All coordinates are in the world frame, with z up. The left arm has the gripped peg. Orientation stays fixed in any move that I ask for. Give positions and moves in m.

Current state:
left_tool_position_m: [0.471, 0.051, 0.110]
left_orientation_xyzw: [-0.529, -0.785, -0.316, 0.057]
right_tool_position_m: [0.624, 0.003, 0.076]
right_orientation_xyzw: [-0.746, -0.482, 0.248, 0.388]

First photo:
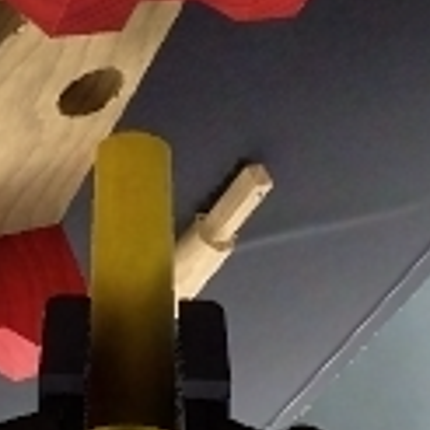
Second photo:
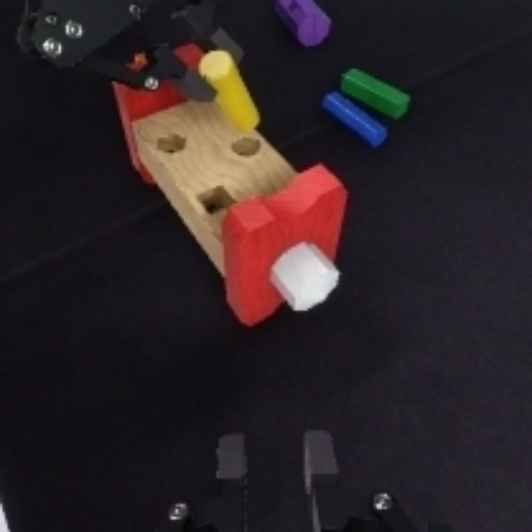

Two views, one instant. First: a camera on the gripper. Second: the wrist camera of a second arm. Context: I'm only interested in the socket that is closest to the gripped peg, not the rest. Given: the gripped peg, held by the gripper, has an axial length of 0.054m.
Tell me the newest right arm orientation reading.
[-0.746, -0.482, 0.248, 0.388]
